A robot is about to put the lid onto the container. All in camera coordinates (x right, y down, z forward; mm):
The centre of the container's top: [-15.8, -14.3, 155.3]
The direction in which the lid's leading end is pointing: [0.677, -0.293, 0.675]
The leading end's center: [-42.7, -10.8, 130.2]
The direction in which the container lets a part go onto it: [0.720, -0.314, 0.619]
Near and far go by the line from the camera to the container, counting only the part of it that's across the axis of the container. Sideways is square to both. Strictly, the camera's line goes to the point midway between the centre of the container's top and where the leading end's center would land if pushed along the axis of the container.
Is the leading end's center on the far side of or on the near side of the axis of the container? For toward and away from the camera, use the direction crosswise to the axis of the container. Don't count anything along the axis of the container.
Near side

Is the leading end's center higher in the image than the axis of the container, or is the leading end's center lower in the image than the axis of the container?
Higher

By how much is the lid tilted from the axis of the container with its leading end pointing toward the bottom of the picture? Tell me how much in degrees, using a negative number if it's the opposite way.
+1

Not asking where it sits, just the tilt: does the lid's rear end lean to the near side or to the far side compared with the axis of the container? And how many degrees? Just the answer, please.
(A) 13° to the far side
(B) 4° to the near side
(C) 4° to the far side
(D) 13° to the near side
B
